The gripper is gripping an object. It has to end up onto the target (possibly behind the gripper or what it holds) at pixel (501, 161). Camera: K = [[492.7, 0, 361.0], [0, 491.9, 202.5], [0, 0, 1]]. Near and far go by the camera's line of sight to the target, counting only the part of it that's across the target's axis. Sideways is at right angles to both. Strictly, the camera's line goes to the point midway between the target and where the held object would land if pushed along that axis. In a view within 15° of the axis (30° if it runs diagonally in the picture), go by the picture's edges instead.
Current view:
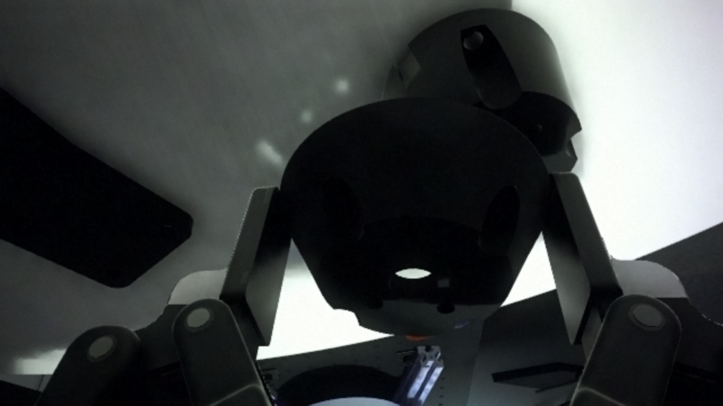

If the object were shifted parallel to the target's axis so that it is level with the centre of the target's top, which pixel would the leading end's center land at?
(403, 177)
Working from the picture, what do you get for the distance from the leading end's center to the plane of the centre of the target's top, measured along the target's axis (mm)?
15.0 mm
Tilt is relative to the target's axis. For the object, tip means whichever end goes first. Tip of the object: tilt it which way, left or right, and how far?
8.5° to the left
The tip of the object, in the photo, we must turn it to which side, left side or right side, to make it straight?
left
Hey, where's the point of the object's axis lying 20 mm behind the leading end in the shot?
(413, 269)
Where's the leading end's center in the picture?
(411, 213)
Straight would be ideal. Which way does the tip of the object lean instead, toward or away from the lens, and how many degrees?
Away from the lens, 3.9°
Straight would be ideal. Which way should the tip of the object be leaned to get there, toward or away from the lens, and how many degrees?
Toward the lens, 3.9°
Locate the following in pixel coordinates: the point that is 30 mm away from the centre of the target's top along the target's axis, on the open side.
(537, 236)
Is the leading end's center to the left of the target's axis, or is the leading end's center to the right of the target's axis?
left
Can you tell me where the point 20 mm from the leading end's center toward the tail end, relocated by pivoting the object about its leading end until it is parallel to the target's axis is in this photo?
(426, 269)
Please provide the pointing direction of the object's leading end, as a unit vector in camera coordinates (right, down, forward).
[0.06, -0.69, 0.72]
